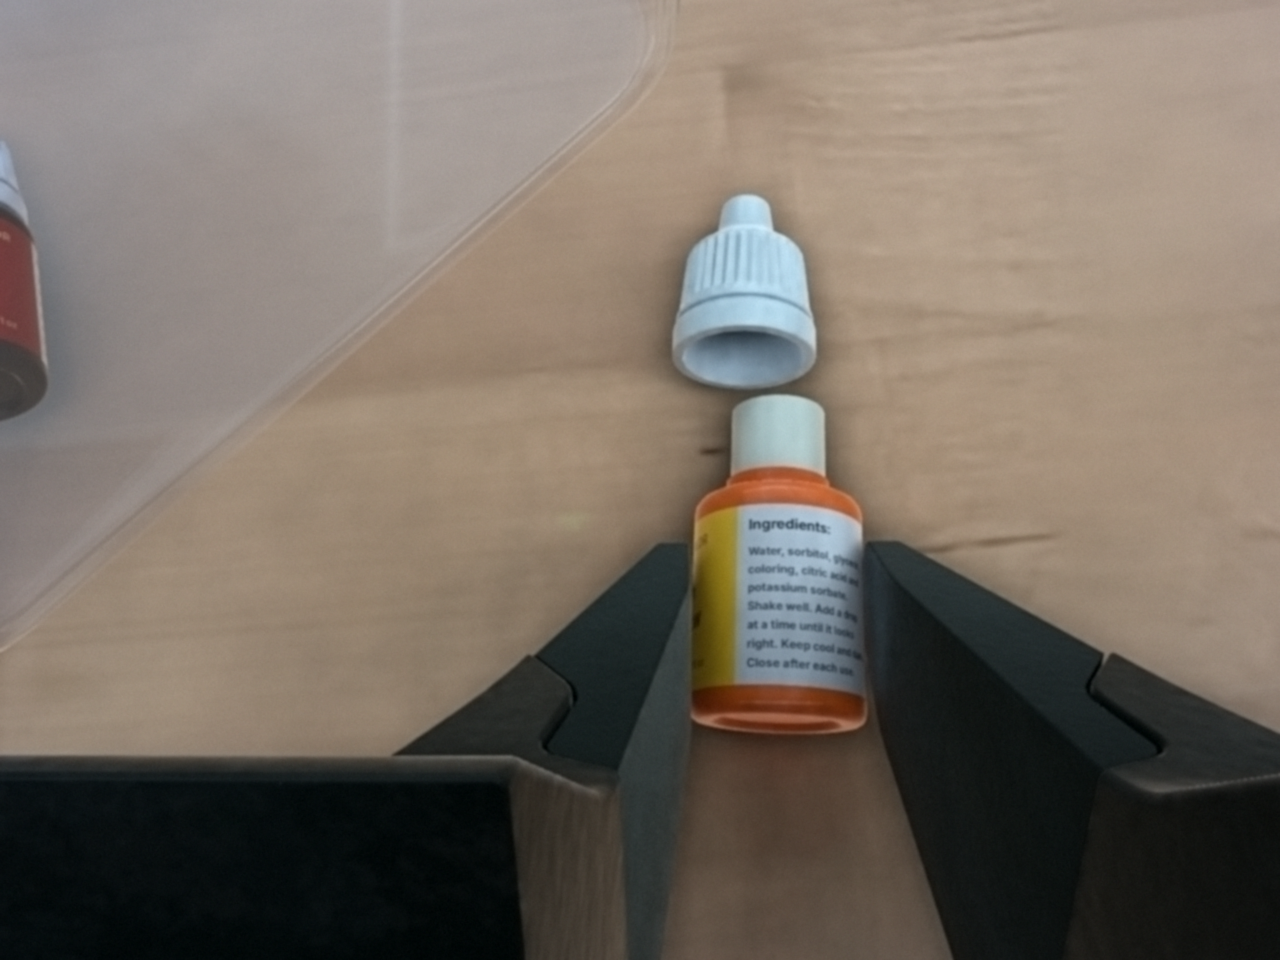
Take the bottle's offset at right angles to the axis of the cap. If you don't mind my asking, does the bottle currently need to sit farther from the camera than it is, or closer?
closer
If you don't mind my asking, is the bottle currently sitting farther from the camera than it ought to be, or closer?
farther
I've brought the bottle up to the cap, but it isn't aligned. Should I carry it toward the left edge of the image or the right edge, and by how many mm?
The left edge, 4.2 mm
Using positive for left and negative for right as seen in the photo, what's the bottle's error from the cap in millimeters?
-4.2 mm
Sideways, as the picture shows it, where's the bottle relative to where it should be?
Too far right
